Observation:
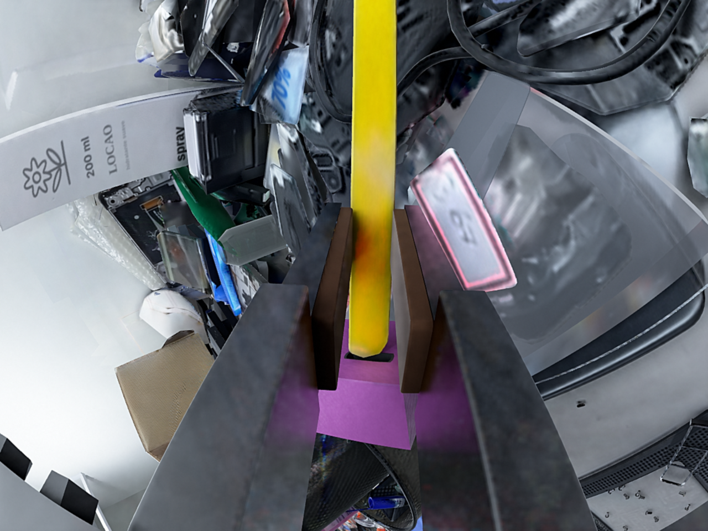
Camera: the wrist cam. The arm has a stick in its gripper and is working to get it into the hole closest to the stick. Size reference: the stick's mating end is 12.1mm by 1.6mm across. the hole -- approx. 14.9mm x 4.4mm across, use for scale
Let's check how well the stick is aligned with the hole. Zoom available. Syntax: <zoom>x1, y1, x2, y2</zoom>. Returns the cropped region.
<zoom>270, 200, 440, 370</zoom>
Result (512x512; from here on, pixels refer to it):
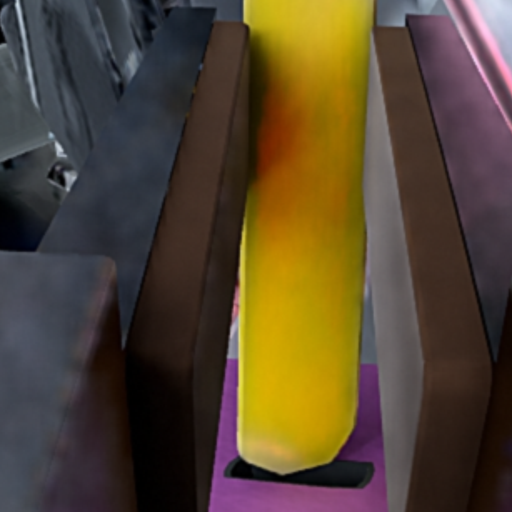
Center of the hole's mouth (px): (298, 470)
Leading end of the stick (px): (292, 473)
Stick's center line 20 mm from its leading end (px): (298, 309)
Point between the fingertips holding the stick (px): (308, 100)
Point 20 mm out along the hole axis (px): (264, 302)
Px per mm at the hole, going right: 9.6

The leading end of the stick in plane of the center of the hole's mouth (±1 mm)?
Yes
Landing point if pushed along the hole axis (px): (292, 472)

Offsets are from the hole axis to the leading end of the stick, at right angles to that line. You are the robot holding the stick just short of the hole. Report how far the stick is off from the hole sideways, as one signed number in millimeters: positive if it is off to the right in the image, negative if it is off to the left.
-0.6 mm

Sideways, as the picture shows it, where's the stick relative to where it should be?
Too far left

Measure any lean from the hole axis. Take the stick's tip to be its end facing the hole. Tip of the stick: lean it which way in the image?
Right

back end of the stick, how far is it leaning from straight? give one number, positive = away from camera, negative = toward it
-5°

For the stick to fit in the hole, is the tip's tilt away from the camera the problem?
Yes

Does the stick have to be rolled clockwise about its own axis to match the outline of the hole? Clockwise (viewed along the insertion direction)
Yes
